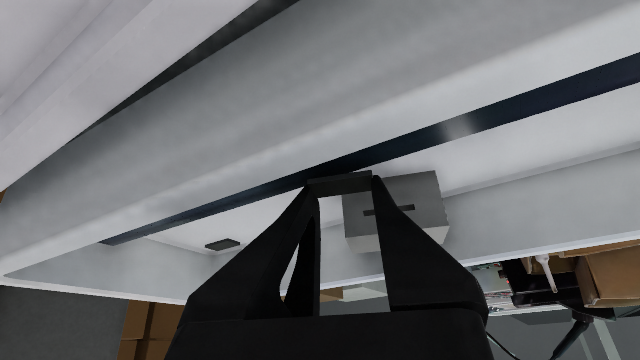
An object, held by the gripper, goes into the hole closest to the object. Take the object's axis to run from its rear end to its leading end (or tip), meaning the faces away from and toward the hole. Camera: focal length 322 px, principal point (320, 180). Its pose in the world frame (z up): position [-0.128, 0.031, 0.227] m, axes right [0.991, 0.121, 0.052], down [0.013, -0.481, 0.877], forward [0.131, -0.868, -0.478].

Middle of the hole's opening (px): (388, 210)
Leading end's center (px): (344, 192)
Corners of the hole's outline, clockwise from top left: (362, 210), (414, 204), (415, 209), (363, 216)
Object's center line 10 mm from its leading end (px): (340, 182)
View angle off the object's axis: 27°
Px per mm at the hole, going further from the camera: 1.7
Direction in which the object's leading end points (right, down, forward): [0.23, 0.46, 0.86]
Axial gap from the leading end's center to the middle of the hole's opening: 38.7 mm
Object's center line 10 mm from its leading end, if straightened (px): (341, 182)
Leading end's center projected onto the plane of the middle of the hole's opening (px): (354, 221)

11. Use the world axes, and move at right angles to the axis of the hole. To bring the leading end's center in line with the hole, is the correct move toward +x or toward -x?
+x

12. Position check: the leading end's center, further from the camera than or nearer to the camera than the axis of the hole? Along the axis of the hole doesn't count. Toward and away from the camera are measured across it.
Nearer

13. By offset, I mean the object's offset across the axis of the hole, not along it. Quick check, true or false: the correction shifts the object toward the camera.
False

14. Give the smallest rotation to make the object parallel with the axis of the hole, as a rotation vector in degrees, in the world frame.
[0, 0, -1]

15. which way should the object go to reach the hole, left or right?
right

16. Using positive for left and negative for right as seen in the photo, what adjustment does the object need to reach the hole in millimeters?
-19.8 mm

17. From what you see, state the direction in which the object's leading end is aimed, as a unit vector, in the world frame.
[0.35, -0.94, 0.00]

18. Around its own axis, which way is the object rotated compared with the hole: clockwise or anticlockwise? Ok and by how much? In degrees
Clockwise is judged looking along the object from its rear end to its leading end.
Clockwise, 1°

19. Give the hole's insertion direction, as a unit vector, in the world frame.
[0.33, -0.94, 0.00]
